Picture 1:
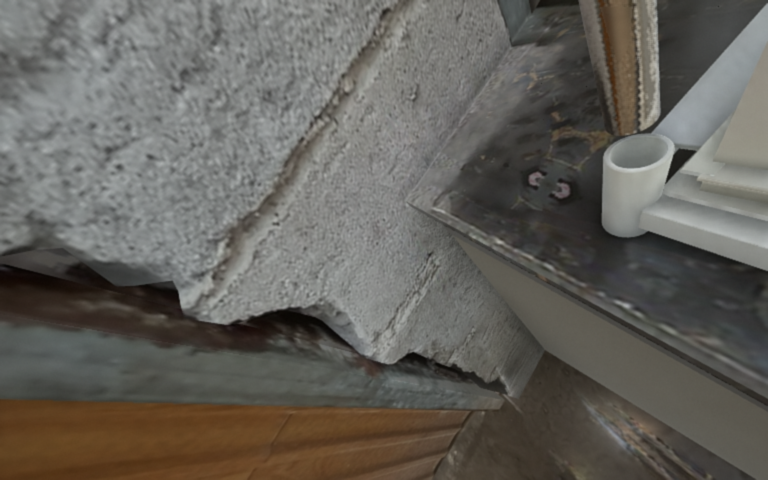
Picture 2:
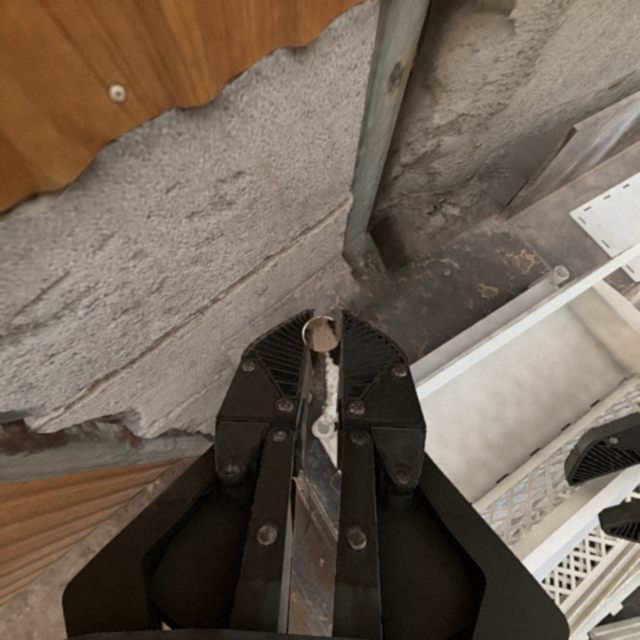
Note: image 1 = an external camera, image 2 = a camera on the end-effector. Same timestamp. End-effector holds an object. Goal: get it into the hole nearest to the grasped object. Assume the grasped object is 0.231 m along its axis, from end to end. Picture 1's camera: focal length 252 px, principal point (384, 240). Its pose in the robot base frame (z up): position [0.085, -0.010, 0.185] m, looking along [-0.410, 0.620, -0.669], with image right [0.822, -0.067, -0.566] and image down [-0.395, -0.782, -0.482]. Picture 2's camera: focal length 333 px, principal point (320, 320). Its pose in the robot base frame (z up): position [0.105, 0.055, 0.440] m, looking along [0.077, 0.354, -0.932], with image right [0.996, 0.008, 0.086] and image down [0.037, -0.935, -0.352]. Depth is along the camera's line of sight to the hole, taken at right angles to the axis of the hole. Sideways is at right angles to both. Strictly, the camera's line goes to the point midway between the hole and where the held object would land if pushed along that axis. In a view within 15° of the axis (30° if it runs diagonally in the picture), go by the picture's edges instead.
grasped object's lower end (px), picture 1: (631, 119)
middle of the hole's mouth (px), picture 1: (636, 151)
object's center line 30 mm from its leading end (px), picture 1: (622, 50)
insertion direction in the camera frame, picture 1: [0.57, 0.48, 0.67]
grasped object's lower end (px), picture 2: (327, 417)
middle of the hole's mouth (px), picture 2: (324, 426)
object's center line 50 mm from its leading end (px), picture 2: (327, 409)
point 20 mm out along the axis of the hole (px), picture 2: (326, 425)
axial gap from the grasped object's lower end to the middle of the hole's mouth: 9.2 mm
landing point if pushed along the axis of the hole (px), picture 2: (326, 418)
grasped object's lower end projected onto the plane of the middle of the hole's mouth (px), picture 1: (629, 137)
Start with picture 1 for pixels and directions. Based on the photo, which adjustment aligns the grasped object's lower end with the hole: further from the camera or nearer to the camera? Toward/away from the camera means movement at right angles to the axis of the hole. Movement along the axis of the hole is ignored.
nearer
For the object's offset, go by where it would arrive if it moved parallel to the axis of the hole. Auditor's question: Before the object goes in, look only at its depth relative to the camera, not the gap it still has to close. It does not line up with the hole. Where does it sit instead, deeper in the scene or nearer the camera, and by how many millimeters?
Deeper in the scene, 8.3 mm
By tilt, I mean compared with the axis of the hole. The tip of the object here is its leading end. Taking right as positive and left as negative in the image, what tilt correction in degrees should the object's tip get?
-7.5°
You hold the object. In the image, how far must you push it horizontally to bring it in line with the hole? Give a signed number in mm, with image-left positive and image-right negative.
-2.9 mm
